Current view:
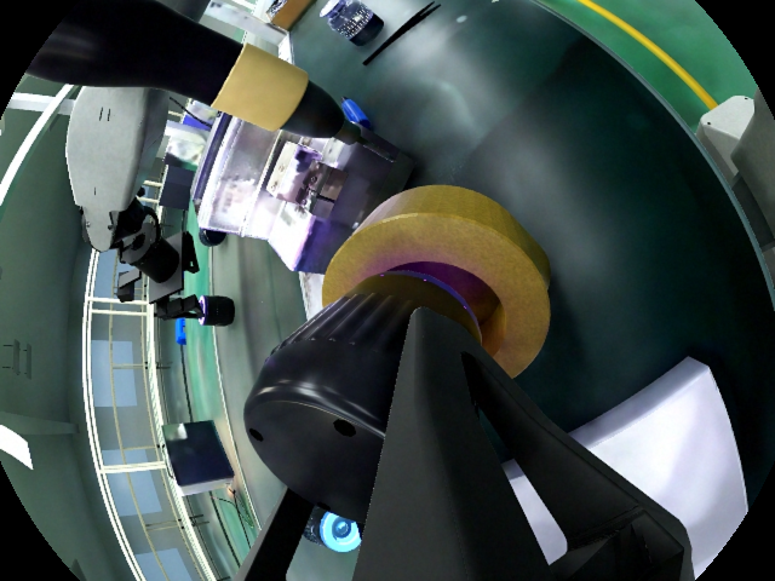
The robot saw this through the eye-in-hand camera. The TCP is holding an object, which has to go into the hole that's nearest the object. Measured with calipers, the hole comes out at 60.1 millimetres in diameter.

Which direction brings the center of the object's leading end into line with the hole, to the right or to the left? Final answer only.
right
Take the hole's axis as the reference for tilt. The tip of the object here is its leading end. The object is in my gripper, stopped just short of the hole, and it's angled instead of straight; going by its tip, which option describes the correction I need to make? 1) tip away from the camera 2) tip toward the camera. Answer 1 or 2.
2
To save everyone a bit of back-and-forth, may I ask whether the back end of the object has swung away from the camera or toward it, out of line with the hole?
Toward
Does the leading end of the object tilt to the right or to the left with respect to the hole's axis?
right
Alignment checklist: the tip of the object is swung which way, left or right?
right
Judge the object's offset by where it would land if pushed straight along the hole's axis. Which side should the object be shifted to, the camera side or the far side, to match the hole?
The camera side, 2.2 mm.
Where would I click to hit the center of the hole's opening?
(431, 328)
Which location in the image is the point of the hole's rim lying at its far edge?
(417, 373)
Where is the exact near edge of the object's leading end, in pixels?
(424, 272)
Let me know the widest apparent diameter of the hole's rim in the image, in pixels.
148
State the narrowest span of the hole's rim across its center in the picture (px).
113
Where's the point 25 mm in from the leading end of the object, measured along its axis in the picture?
(386, 378)
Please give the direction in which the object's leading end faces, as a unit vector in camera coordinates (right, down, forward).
[0.31, -0.35, 0.89]
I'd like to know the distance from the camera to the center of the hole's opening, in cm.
11.7 cm
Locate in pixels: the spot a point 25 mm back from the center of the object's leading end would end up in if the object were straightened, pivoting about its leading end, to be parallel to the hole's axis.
(391, 391)
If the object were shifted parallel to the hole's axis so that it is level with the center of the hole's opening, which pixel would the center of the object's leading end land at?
(410, 327)
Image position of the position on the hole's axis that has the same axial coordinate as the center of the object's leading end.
(428, 341)
